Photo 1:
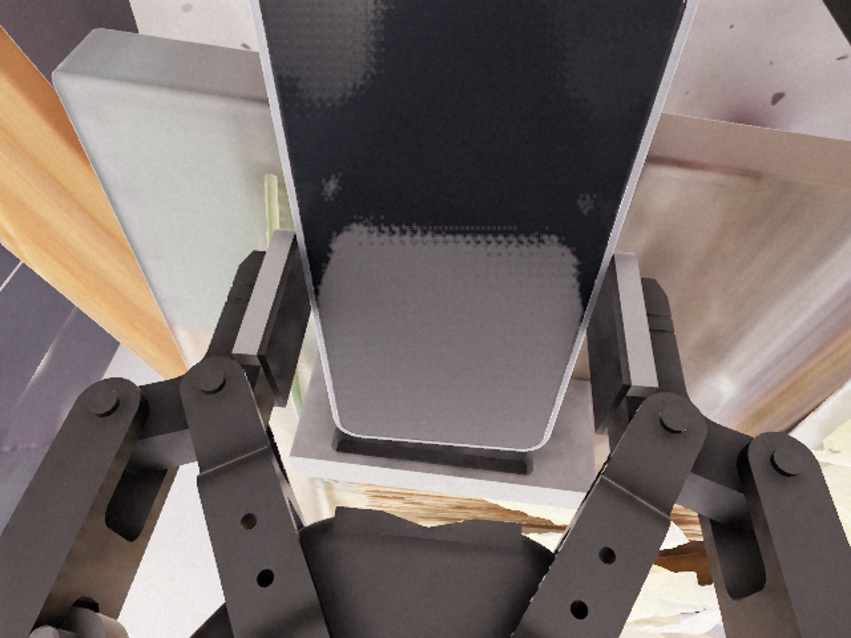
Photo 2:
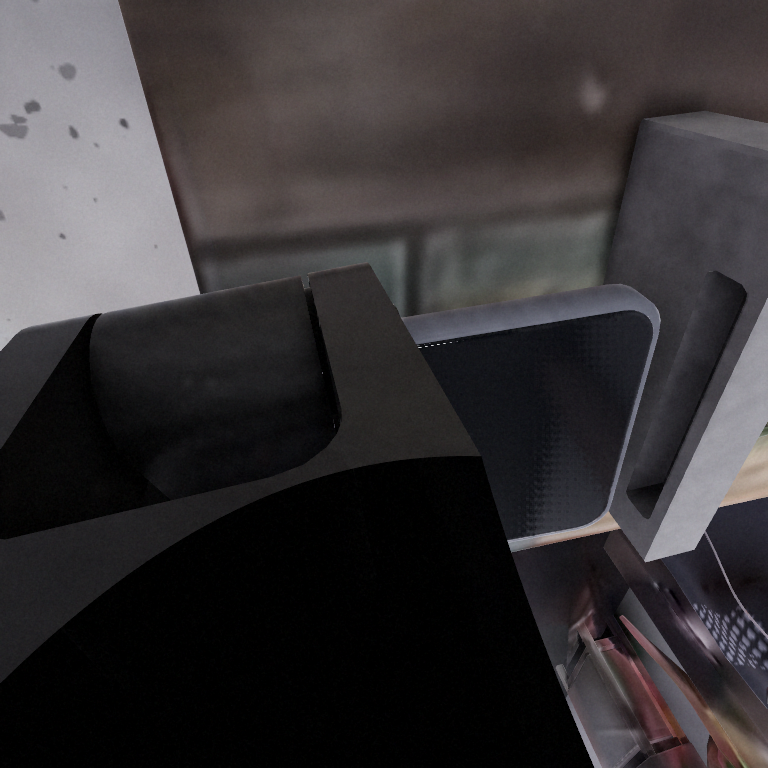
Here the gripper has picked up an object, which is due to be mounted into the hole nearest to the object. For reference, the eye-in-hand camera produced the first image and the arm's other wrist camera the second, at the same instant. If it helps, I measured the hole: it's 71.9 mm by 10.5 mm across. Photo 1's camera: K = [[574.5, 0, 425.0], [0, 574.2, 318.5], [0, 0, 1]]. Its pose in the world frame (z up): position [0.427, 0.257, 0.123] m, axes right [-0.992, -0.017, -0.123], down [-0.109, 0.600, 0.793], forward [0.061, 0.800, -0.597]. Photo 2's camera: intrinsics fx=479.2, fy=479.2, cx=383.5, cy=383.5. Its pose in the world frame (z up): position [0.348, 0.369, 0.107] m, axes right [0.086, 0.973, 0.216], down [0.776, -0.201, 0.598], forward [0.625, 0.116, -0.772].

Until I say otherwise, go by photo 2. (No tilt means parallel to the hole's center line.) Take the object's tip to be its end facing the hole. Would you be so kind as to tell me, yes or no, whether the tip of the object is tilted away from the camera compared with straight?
No

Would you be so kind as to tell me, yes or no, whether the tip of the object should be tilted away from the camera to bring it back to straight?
Yes

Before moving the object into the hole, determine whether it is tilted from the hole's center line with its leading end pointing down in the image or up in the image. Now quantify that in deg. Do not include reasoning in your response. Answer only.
2 degrees down

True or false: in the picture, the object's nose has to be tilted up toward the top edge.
True

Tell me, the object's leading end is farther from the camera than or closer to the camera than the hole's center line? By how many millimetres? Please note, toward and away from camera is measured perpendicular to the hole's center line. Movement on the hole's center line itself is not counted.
1.7 mm closer

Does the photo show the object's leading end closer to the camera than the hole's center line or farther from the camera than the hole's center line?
Closer

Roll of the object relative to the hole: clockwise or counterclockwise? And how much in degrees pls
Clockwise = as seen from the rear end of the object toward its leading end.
1 degree counterclockwise

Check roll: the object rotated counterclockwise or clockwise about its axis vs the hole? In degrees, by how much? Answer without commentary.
1 degree counterclockwise
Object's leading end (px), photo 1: [439, 434]
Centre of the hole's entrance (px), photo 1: [432, 449]
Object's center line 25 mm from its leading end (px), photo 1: [442, 393]
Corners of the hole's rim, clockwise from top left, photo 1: [336, 424], [533, 448], [533, 476], [329, 451]
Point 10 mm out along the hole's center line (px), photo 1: [433, 437]
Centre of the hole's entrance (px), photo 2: [673, 414]
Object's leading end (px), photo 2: [625, 420]
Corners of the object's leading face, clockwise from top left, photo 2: [645, 294], [670, 313], [611, 516], [595, 492]
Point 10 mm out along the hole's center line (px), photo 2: [636, 423]
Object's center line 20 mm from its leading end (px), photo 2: [543, 434]
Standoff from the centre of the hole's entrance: 13.4 mm
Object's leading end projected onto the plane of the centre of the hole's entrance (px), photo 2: [677, 409]
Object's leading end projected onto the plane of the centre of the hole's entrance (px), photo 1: [437, 451]

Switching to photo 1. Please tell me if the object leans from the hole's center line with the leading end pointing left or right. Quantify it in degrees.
2 degrees right

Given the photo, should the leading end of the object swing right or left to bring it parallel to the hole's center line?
Left
